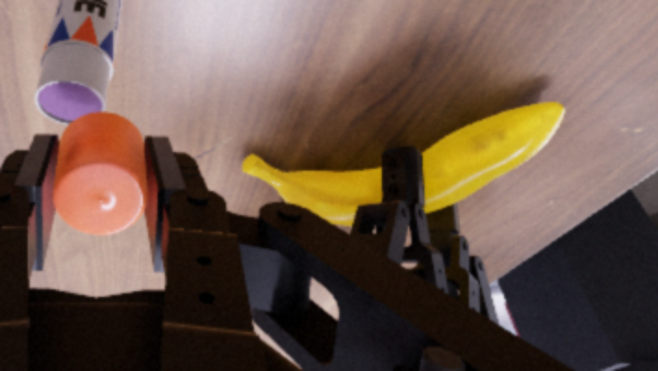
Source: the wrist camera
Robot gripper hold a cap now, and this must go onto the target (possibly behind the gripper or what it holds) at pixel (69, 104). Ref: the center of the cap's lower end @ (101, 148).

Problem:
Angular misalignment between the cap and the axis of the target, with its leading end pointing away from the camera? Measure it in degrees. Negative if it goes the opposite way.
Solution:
22
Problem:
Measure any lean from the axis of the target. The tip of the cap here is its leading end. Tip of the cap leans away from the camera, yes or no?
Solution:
Yes
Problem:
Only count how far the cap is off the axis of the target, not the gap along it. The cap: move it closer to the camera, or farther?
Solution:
Farther
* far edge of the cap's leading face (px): (96, 182)
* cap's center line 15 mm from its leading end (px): (100, 178)
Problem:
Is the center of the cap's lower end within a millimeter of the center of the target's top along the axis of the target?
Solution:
no
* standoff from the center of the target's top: 18 mm
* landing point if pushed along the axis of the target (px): (107, 104)
